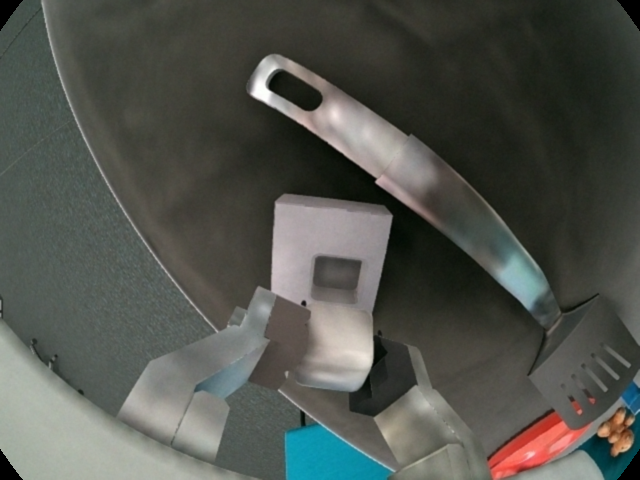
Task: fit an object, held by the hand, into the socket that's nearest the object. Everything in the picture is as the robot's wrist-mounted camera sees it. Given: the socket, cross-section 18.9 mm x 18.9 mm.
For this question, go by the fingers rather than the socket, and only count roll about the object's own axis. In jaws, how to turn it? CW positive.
+21°
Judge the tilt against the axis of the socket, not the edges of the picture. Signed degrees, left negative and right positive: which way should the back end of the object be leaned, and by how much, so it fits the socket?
+4°
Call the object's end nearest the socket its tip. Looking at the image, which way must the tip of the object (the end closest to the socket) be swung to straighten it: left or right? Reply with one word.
left
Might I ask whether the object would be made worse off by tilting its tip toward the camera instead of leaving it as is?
Yes
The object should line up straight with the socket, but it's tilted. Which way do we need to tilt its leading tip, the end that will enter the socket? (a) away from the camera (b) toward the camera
a
